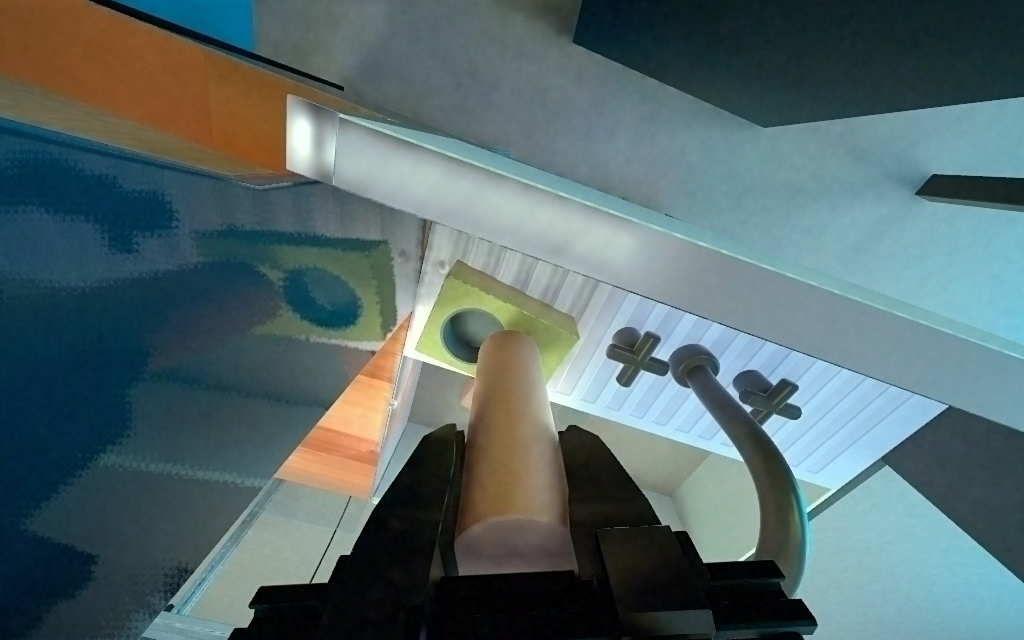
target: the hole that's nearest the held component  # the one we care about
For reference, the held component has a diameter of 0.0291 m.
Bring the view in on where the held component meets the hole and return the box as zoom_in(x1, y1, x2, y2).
zoom_in(280, 270, 650, 640)
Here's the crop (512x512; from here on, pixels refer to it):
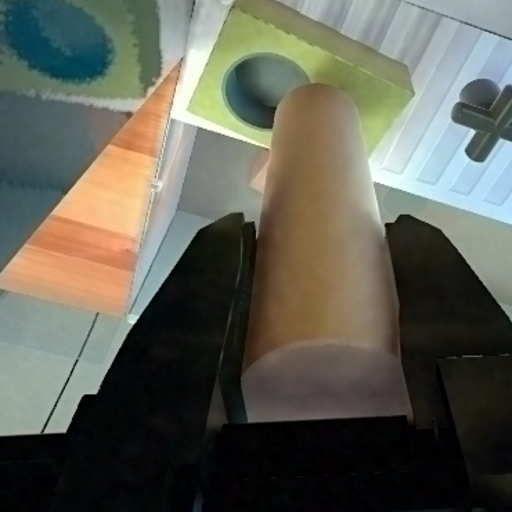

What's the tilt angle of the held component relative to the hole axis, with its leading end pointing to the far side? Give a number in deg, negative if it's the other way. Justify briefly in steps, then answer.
Leading end at (316, 121)
50 mm back along its center line: (320, 225)
If it were straight, that would be at (304, 235)
The difference has a component of 12.3 px to the near side
At about 2.97 px/mm, that's 12.3 / 2.97 = 4.1 mm
Its tail end leans asin(4.1 / 50) = 5° that way, so its leading end points to the far side
Answer: 5

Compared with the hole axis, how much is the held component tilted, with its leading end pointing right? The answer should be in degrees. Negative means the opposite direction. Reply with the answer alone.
-4

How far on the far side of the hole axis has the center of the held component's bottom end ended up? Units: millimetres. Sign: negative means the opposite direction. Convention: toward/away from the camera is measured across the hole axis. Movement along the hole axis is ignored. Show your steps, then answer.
Leading end at (316, 121), hole at (267, 94)
Gap along the axis ≈ 17.9 mm
Pushed straight in, it lands at (319, 94)
Its miss has a component of 10.1 px to the near side
Scale that way ≈ 2.23 px/mm
Offset = 10.1 / 2.23 = 4.5 mm
Answer: -4.5

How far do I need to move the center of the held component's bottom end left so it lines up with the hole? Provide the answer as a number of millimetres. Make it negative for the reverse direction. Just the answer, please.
19.6
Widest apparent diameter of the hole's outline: 85 px
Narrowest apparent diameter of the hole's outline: 72 px
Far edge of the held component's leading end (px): (308, 155)
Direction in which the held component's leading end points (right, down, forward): [-0.03, -0.40, 0.92]
